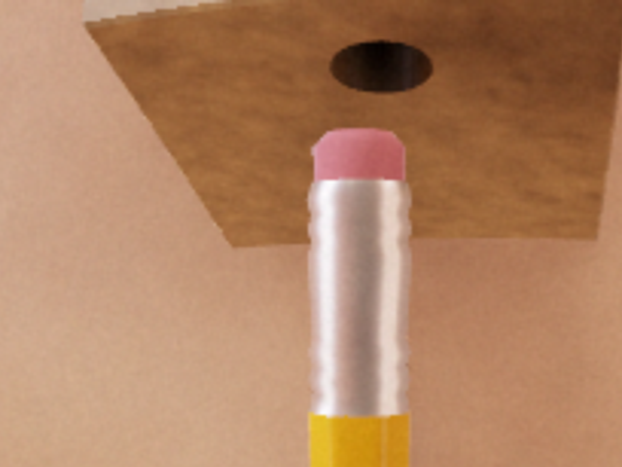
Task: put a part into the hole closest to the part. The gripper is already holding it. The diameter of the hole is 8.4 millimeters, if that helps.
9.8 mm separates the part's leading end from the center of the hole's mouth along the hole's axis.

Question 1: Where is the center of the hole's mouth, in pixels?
(381, 68)
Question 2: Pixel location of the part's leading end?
(359, 132)
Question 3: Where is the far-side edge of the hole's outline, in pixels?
(380, 93)
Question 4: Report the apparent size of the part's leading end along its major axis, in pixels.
92 px
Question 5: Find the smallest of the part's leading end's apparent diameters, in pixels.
11 px
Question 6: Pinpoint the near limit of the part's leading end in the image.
(359, 127)
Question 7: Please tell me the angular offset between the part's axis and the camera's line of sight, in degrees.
83°
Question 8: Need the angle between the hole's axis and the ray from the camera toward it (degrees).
56°
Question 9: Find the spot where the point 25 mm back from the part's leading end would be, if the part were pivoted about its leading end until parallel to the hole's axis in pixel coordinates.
(352, 441)
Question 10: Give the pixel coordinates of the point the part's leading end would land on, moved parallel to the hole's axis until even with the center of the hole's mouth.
(362, 32)
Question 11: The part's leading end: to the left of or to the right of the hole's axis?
Left
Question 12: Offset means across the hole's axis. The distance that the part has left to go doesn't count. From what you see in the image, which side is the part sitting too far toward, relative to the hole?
The left
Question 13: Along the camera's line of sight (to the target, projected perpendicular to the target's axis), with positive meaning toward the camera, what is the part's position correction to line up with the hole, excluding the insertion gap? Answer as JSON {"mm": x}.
{"mm": -5.4}
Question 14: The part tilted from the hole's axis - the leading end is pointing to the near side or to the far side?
Near side
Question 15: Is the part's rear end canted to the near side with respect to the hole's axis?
No
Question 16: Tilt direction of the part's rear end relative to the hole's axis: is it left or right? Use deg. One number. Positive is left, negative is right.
-1
